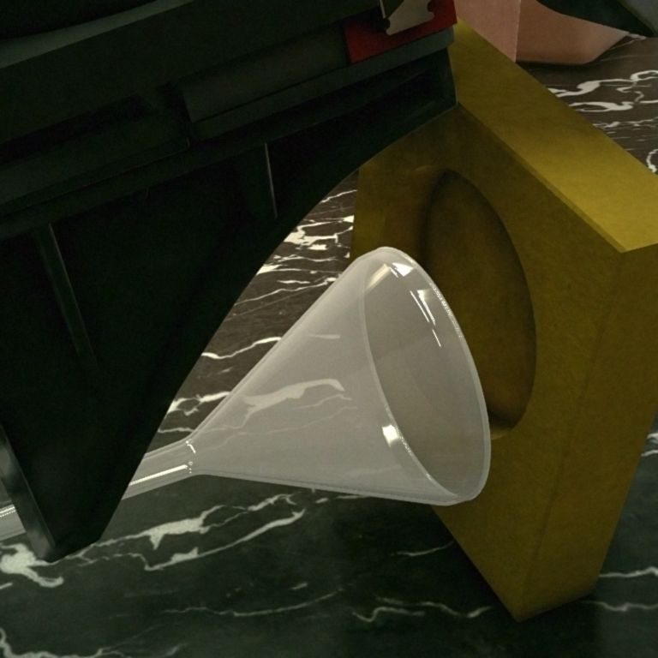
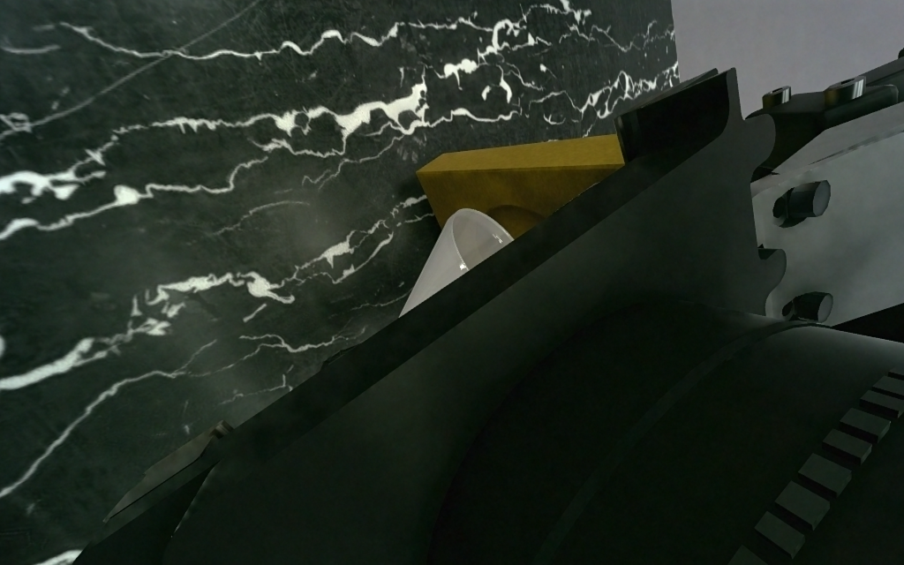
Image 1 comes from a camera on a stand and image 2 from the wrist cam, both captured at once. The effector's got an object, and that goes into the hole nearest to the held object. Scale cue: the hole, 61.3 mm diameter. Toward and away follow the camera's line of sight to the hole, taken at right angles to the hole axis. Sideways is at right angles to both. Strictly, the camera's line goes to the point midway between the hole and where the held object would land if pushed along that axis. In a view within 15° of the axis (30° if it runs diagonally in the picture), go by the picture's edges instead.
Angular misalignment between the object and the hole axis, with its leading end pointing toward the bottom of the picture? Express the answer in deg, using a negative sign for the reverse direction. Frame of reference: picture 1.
-4
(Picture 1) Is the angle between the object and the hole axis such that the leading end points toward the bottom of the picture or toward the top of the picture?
Up
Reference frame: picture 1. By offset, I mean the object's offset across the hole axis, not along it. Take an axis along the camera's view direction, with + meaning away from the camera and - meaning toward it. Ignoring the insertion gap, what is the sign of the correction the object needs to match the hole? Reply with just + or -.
-
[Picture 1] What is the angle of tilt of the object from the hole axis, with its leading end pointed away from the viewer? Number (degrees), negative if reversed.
-6
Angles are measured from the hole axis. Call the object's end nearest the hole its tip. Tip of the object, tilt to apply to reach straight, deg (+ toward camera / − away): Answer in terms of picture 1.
-6°
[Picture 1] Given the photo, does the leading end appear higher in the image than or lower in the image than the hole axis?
Lower
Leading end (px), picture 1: [421, 373]
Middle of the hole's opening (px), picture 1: [452, 304]
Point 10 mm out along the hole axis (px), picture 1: [412, 314]
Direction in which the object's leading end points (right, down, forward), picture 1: [0.90, -0.30, 0.31]
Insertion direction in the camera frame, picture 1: [0.89, -0.23, 0.40]
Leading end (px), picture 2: [489, 261]
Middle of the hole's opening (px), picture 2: [525, 263]
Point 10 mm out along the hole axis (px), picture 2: [512, 276]
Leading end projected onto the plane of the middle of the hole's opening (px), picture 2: [495, 255]
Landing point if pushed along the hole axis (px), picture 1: [440, 368]
